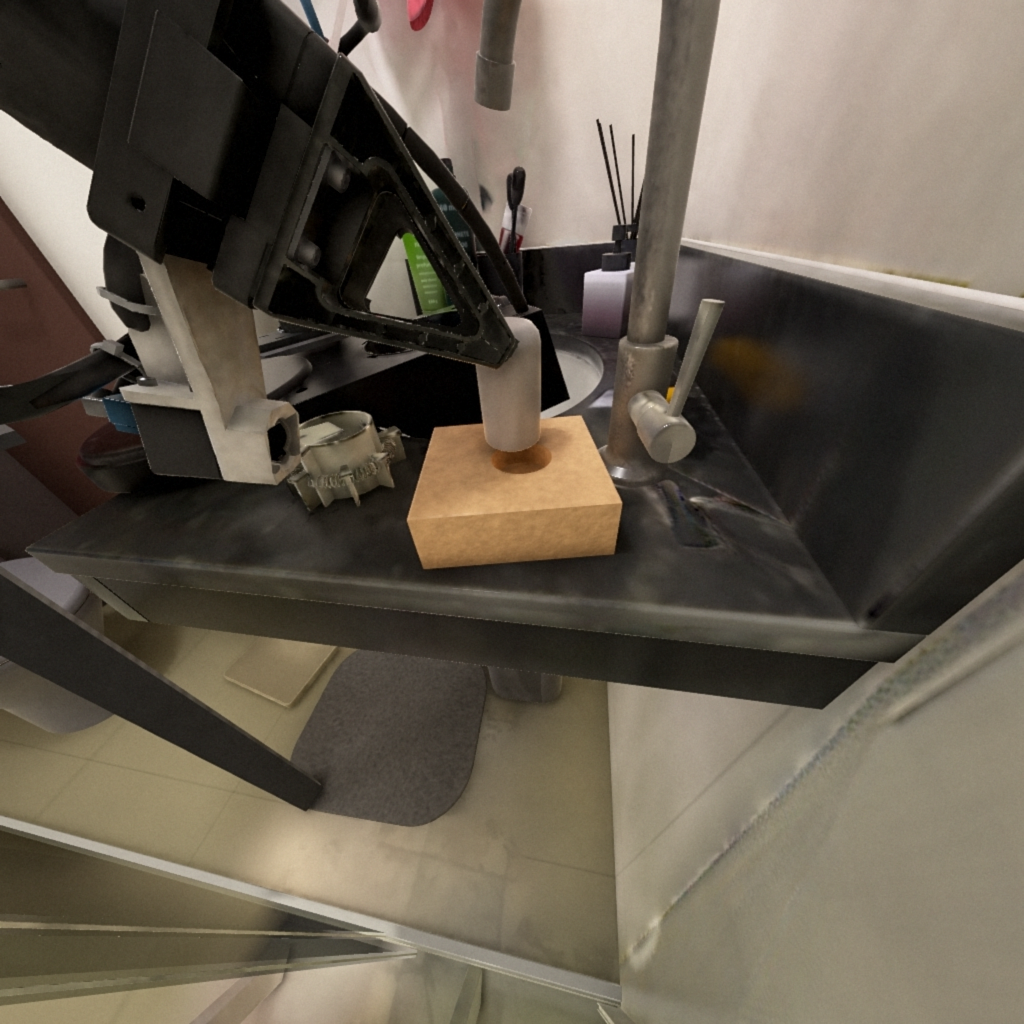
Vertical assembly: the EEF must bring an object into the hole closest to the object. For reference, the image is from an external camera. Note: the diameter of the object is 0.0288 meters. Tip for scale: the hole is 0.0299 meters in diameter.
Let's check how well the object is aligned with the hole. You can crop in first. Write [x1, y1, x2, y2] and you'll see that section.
[420, 320, 610, 510]
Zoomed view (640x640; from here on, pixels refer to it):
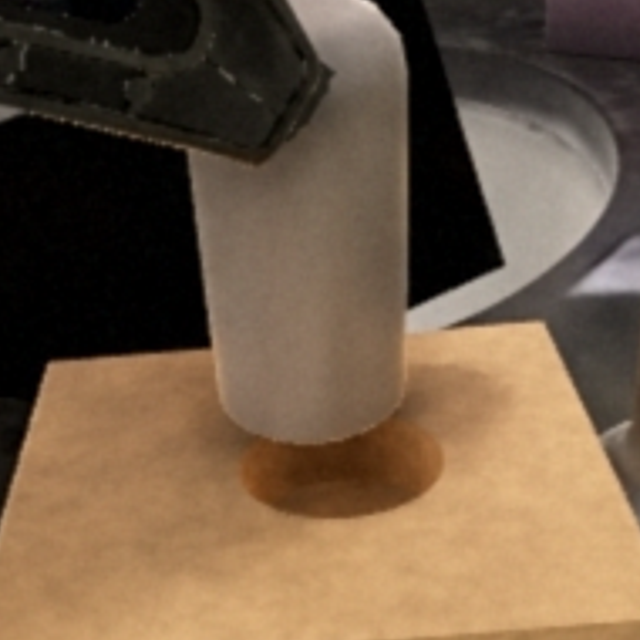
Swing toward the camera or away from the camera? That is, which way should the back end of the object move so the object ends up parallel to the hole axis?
away
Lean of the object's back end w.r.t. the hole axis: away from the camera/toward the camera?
toward
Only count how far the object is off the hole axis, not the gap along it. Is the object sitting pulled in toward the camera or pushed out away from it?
Pushed out away from the camera, 17 mm.
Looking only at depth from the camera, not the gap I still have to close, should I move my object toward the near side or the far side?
Toward the near side.
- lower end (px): (312, 393)
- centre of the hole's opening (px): (341, 462)
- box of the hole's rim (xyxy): [238, 412, 444, 519]
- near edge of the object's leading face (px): (315, 448)
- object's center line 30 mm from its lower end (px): (301, 206)
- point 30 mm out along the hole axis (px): (328, 260)
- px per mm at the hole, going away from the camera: 3.5
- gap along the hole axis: 3 mm
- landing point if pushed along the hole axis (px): (314, 409)
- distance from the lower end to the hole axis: 17 mm
